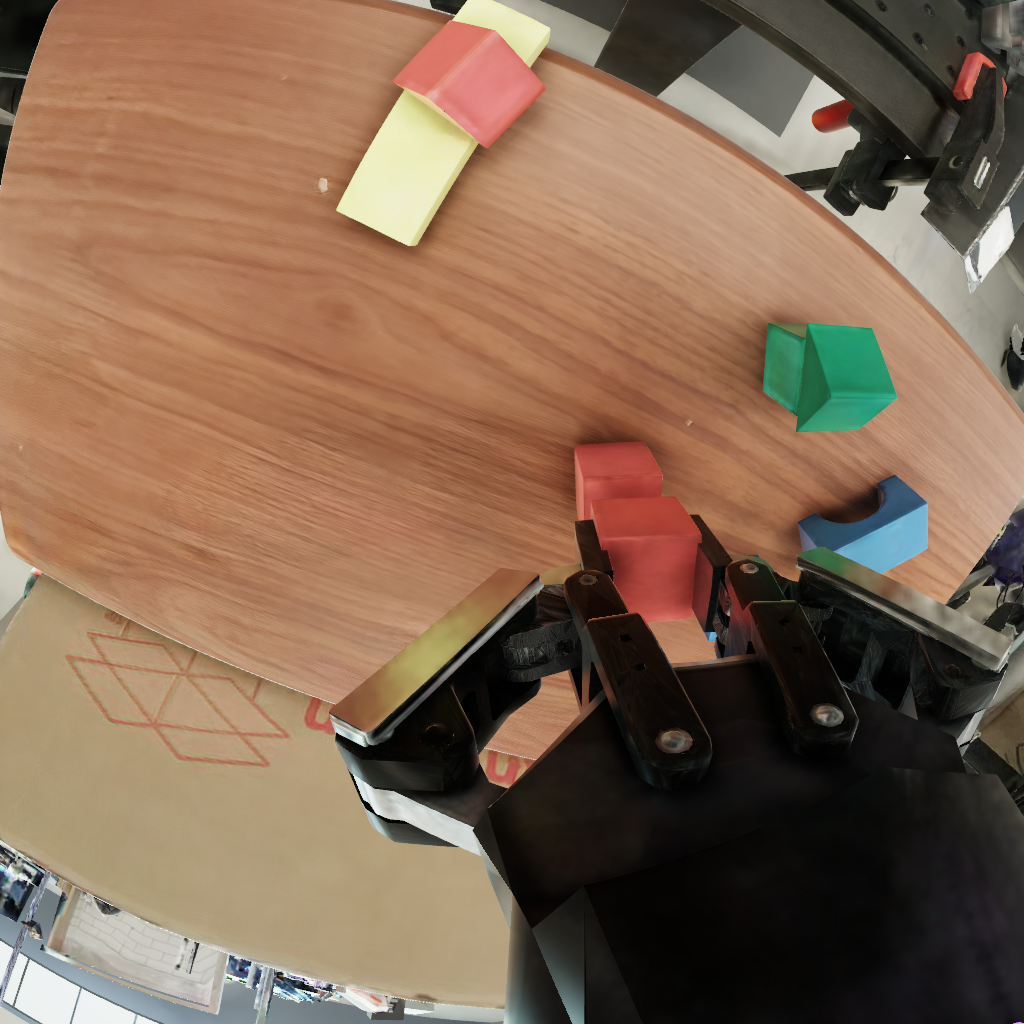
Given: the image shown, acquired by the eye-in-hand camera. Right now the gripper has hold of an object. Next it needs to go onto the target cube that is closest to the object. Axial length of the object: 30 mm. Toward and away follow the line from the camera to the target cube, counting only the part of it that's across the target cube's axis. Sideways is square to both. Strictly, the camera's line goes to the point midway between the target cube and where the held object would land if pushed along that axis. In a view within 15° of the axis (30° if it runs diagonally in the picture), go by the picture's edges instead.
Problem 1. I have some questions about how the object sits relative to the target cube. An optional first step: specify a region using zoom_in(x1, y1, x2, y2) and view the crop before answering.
zoom_in(520, 430, 710, 620)
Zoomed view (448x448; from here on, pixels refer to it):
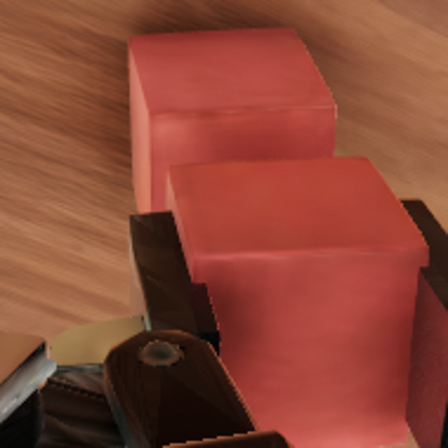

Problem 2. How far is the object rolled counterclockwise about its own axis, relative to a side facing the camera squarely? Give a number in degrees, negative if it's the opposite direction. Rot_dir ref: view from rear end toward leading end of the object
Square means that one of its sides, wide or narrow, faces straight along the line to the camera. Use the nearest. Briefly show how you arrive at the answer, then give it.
Across its leading end, its midline runs from (165, 256) to (362, 246)
Square to the camera, that would run from (172, 290) to (357, 211)
So it's rolled about 23° clockwise
Answer: -23

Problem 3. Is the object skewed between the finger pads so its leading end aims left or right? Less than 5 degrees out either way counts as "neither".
neither

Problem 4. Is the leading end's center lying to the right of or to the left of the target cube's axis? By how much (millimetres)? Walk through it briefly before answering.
Leading end at (265, 251), target cube at (242, 194)
Gap along the axis ≈ 15.7 mm
Pushed straight on, it lands at (245, 196)
Its miss has a component of 2.2 px right
Scale that way ≈ 6.45 px/mm
Offset = 2.2 / 6.45 = 0.3 mm
Answer: 0.3 mm right

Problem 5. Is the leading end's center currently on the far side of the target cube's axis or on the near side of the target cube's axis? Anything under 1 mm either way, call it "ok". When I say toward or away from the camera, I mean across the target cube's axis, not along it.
ok

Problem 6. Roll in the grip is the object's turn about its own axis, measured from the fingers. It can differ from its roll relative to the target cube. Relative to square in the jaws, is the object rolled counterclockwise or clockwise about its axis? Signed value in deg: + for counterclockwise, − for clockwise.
0

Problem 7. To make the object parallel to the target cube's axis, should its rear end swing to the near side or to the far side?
Far side

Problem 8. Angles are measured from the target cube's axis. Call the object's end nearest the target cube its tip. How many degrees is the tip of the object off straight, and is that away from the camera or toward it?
8°, away from the camera
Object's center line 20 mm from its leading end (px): (292, 316)
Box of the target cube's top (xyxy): [148, 102, 338, 281]
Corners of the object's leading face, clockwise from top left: (165, 162), (368, 154), (356, 333), (164, 344)
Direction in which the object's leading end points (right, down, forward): [0.03, -0.38, 0.93]
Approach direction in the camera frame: [0.00, -0.50, 0.86]
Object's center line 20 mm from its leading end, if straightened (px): (294, 334)
